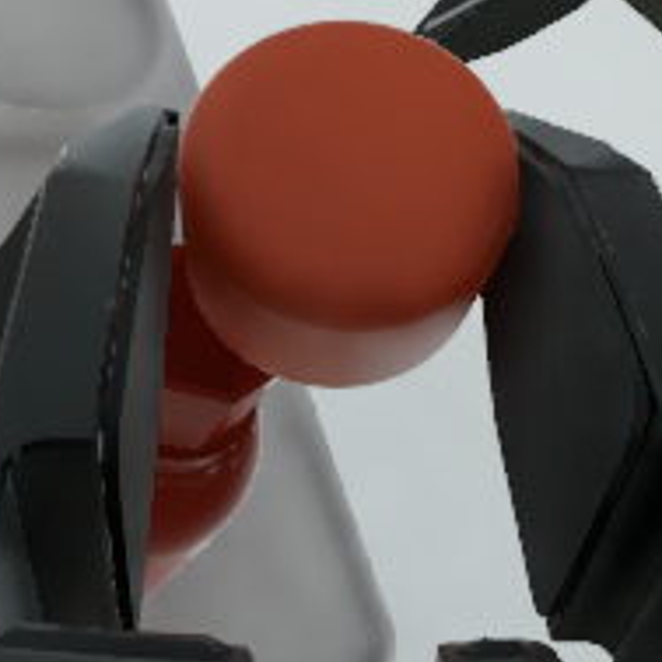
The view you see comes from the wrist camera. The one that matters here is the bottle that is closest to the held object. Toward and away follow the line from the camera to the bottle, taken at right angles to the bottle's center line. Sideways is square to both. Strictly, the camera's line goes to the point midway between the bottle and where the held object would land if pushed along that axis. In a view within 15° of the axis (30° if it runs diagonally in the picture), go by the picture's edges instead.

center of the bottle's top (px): x=205, y=319
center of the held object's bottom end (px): x=334, y=247
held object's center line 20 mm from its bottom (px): x=354, y=151
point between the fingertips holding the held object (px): x=335, y=128
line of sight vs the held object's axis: 25 degrees
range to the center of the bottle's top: 14.1 cm
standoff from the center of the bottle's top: 35.9 mm
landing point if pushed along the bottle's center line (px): x=212, y=401
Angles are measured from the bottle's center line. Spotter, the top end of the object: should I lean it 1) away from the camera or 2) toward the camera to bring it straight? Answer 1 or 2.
1
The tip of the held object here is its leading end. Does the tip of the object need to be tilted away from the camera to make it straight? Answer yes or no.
no
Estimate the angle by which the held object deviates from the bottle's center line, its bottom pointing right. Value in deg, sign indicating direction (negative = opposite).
11
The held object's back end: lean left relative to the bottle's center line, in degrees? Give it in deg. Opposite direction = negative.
11
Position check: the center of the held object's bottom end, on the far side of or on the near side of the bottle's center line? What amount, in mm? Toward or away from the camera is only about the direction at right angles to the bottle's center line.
near side, 10.0 mm
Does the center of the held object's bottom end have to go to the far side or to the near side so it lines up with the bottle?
far side
